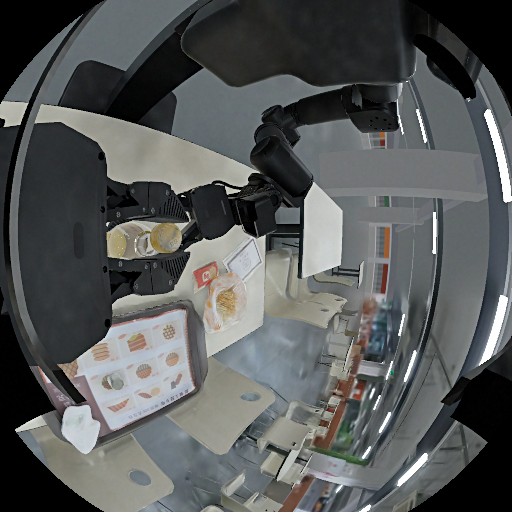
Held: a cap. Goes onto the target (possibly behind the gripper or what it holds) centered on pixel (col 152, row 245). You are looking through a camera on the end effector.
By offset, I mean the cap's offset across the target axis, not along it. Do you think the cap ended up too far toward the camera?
No
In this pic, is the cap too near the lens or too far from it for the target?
Too far
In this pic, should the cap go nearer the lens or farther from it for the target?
Nearer
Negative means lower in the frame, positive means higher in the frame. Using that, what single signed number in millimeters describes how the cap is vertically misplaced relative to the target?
+7.2 mm
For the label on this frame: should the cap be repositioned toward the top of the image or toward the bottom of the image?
Bottom
